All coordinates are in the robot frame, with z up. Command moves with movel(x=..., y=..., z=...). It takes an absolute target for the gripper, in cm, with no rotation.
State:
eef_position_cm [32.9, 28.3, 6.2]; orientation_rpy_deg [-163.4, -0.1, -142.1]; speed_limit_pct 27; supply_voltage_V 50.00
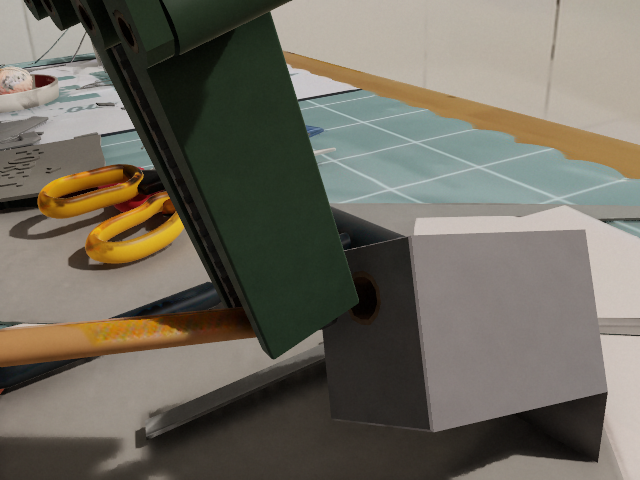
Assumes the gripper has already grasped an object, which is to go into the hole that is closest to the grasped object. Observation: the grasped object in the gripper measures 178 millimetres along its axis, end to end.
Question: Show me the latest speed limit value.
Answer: 27%

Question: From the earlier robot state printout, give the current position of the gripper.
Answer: [32.9, 28.3, 6.2]

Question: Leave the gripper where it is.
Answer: movel(x=32.9, y=28.3, z=6.2)
